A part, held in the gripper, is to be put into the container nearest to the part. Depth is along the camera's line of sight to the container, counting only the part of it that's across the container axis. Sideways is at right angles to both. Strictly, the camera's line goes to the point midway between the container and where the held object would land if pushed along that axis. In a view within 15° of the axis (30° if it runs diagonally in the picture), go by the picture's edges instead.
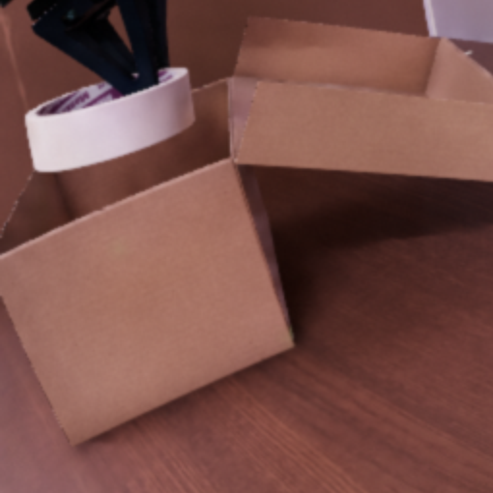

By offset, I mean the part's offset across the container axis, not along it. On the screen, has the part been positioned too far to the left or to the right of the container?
It has been positioned too far to the left.
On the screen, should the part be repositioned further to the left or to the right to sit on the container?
It should be repositioned further to the right.
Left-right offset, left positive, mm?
2.3 mm
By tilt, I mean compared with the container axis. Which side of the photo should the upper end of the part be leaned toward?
The left.
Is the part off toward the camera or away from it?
toward
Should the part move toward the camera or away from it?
away
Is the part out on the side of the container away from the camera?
No
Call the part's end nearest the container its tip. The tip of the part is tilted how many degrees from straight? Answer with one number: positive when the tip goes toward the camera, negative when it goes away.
+2°
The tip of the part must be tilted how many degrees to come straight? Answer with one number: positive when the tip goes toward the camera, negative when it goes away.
-2°
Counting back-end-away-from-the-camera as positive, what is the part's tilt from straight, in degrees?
2 degrees
